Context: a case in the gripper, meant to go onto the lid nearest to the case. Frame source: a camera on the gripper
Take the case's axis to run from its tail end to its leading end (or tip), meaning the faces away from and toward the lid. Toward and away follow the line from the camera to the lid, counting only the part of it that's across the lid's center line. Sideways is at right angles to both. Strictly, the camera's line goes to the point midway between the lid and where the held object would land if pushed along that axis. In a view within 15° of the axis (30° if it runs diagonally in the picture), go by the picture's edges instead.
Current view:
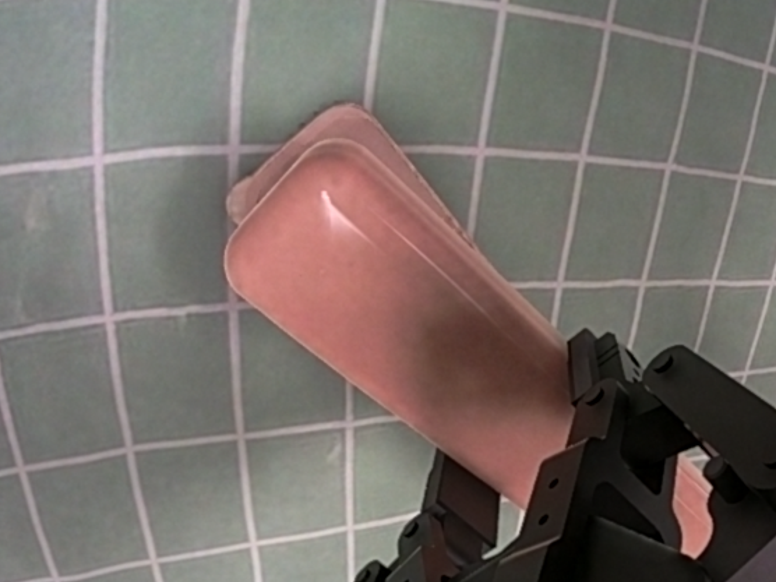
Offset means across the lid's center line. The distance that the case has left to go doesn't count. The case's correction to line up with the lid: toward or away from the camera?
Away
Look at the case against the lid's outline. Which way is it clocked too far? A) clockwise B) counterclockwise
B
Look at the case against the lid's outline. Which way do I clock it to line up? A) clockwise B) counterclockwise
A
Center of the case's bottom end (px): [529, 401]
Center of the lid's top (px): [470, 350]
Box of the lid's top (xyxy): [228, 110, 624, 508]
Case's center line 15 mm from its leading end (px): [534, 433]
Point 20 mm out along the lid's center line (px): [495, 376]
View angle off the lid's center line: 36°
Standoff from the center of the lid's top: 44.8 mm
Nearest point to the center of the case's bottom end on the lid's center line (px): [531, 412]
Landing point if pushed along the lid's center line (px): [469, 340]
